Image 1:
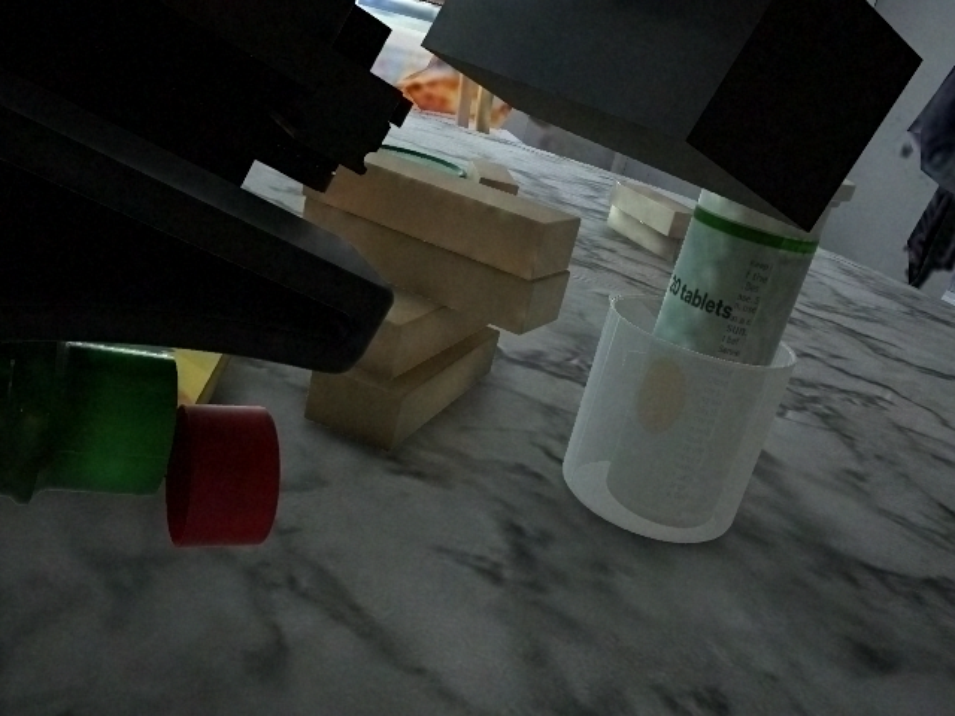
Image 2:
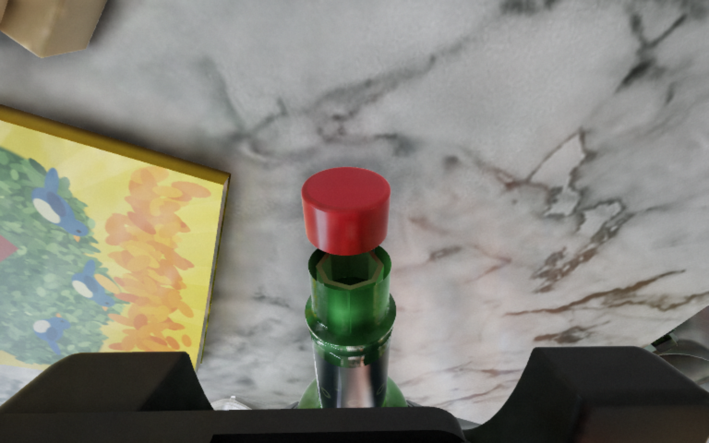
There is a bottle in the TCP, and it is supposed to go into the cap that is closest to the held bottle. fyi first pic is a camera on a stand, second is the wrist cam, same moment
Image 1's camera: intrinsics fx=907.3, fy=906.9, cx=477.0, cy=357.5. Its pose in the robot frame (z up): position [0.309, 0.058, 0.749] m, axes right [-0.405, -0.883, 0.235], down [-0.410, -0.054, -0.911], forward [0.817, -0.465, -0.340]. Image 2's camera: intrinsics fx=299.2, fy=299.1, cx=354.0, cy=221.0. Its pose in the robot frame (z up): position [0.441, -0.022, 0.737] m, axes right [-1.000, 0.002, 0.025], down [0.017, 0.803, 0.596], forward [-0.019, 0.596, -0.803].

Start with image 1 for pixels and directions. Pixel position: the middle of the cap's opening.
(178, 475)

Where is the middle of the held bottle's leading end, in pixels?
(159, 424)

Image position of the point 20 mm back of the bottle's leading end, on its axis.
(18, 410)

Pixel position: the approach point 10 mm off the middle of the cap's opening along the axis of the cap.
(112, 475)

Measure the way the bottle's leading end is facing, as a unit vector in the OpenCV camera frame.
[0.86, 0.14, 0.50]

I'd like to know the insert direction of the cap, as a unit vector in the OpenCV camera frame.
[0.88, 0.05, 0.47]

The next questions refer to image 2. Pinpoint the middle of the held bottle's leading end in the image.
(349, 261)

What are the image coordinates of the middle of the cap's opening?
(346, 227)

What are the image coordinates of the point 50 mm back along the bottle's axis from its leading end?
(352, 372)

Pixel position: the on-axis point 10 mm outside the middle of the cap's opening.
(347, 253)

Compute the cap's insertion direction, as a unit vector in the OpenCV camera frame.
[0.00, -0.80, -0.60]

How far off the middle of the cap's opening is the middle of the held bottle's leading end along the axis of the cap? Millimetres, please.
4.1 mm

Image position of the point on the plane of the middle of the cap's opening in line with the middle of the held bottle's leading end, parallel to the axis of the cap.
(349, 250)

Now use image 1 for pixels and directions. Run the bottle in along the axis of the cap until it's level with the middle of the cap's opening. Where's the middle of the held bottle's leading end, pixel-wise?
(186, 425)

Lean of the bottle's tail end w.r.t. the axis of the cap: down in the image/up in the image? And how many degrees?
Up, 5°

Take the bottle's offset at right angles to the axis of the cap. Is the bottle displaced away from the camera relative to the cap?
No

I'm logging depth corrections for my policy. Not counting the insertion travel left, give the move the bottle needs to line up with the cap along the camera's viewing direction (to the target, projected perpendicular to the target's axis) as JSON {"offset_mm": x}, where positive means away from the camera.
{"offset_mm": 5.3}

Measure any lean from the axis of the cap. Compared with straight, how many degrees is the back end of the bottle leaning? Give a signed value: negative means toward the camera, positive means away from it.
-3°

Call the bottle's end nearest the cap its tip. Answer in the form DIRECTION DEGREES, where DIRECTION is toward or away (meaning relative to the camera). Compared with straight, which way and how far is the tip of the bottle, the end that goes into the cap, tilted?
away 3
